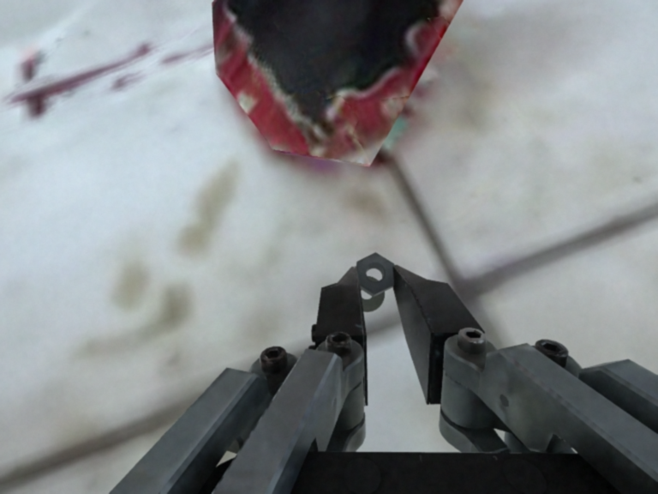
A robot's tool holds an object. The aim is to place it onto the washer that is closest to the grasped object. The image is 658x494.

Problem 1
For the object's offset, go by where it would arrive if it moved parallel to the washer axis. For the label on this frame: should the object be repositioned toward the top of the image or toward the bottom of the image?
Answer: Bottom

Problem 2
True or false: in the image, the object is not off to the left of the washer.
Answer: True

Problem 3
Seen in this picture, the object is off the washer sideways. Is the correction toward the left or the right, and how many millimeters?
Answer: Toward the left, 2.8 mm
